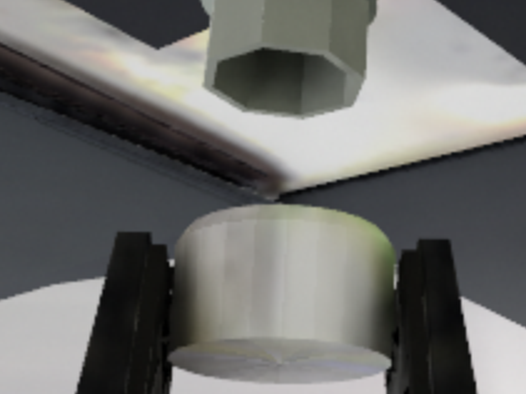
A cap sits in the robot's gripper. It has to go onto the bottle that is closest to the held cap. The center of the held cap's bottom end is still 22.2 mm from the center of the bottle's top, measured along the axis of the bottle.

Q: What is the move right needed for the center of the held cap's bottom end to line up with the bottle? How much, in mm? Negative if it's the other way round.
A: -2.1

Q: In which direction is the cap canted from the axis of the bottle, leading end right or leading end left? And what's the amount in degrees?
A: 1° left

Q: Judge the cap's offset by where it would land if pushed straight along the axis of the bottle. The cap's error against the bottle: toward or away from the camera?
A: Away

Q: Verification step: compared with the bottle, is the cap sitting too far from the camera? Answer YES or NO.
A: YES

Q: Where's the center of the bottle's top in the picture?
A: (283, 83)

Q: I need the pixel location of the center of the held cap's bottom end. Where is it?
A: (287, 237)

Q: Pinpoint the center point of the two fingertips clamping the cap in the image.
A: (283, 297)

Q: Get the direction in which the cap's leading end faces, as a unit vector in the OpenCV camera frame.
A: [0.00, -0.90, 0.44]

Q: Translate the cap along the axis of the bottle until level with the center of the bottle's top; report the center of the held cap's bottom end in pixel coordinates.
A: (298, 89)

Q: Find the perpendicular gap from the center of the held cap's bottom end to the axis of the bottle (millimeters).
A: 2.6
